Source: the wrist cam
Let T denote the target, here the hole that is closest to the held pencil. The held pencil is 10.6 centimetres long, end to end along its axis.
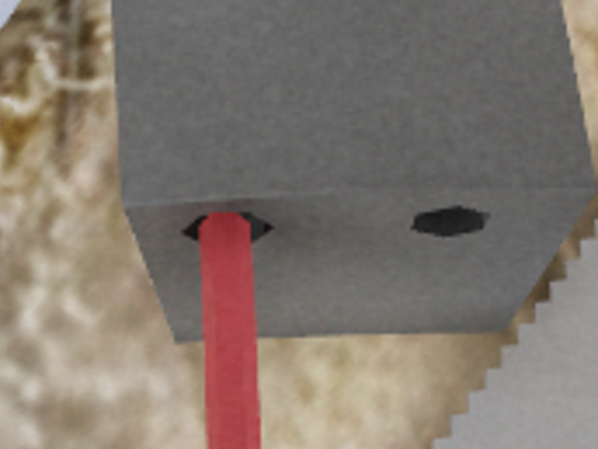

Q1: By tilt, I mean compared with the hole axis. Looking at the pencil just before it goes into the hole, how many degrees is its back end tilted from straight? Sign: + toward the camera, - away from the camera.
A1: +11°
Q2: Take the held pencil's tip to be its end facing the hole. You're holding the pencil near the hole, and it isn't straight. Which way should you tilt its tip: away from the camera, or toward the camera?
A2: toward
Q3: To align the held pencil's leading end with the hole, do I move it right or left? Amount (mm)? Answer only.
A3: right, 0.3 mm
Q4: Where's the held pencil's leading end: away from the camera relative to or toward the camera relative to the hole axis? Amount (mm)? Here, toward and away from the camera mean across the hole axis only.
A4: toward, 3.3 mm
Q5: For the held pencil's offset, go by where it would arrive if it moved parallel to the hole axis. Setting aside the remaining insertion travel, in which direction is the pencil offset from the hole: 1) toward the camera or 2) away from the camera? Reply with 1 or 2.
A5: 1
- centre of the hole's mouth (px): (227, 229)
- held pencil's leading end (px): (224, 224)
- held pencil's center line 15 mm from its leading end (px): (229, 335)
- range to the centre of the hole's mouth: 14.0 cm
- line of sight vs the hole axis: 69 degrees
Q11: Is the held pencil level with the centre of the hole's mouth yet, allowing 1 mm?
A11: yes
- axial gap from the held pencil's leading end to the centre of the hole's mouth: 0.6 mm
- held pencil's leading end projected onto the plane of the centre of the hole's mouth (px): (224, 220)
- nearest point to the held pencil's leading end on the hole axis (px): (227, 234)
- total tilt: 11 degrees
